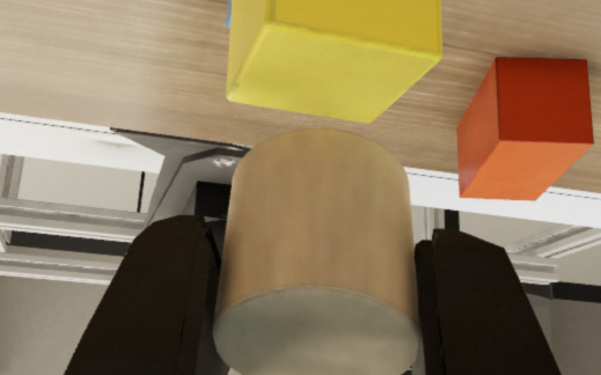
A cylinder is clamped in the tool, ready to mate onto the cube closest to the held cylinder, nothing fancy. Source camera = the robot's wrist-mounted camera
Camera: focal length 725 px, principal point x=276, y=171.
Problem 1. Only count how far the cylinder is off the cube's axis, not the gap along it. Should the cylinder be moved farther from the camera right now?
No
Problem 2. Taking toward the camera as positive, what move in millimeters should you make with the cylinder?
6.6 mm
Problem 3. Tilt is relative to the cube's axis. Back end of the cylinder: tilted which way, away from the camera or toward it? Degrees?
Toward the camera, 24°
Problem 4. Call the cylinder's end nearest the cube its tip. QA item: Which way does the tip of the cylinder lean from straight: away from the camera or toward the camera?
The tip leans 24° away from the camera.
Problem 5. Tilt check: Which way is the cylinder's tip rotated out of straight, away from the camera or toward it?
The tip is rotated 24° away from the camera.
